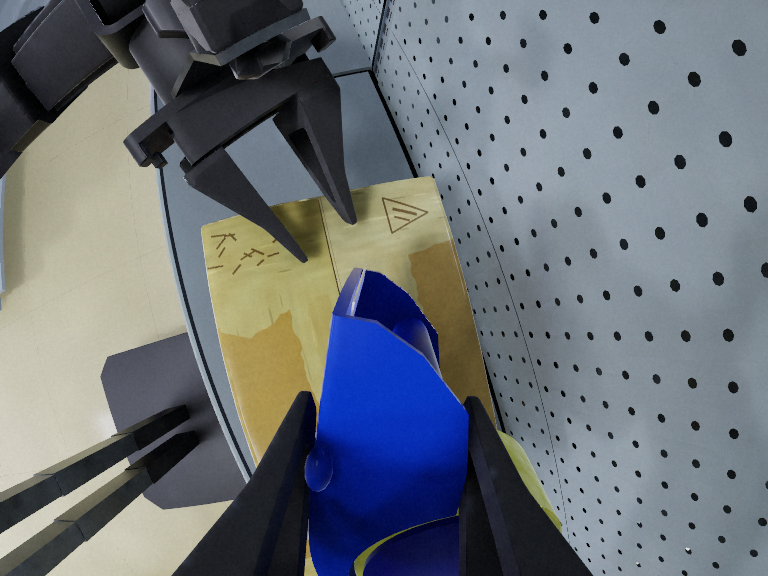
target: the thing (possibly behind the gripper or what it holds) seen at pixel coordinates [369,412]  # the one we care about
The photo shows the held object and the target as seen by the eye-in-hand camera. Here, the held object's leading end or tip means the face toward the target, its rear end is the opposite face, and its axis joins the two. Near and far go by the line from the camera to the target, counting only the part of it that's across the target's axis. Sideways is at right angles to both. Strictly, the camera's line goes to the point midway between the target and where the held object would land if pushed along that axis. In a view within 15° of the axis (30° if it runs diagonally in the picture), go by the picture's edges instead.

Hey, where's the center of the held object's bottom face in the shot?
(378, 435)
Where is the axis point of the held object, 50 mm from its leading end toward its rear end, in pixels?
(376, 518)
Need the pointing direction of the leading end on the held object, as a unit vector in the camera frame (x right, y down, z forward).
[0.00, -0.24, 0.97]
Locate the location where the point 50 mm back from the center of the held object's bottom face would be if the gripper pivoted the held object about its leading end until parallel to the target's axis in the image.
(398, 480)
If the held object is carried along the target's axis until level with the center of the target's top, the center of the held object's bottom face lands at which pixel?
(370, 415)
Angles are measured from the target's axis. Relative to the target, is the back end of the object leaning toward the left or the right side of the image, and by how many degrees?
Toward the left side, 14.7 degrees
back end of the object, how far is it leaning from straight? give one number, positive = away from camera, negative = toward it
+16.1°
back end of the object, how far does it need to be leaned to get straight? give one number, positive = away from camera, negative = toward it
-16.1°
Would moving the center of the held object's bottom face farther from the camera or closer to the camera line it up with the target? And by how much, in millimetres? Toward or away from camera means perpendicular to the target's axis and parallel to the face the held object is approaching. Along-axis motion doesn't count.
closer, 2 mm
